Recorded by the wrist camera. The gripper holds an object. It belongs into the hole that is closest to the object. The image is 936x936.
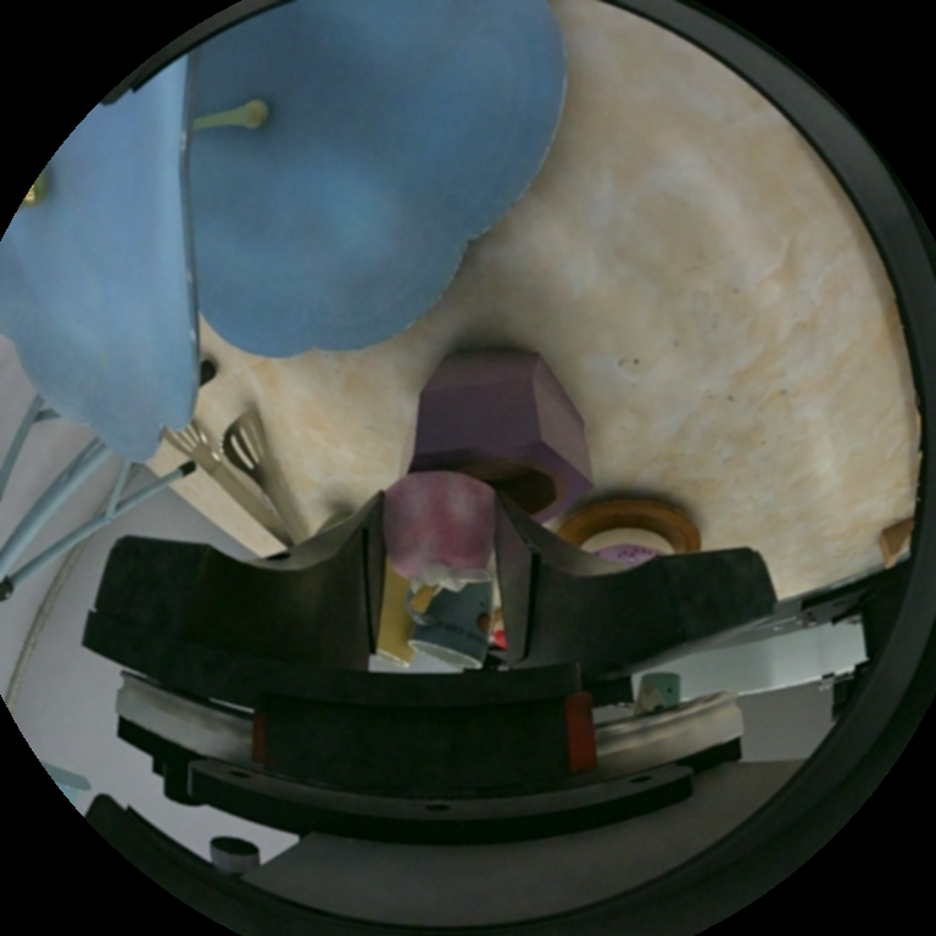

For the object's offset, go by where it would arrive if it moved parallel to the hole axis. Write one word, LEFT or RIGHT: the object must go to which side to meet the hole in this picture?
RIGHT

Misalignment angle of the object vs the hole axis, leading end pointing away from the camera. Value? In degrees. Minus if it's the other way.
6

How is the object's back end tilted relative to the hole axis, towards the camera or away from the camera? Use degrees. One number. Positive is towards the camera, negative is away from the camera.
6
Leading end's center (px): x=440, y=504
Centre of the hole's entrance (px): x=492, y=497
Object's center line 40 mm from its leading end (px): x=438, y=590
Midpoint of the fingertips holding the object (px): x=439, y=487
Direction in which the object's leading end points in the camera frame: [-0.02, -0.80, 0.59]
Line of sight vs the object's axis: 59 deg
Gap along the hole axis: 3.8 mm
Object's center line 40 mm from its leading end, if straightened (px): x=437, y=592
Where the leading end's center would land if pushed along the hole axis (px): x=440, y=496
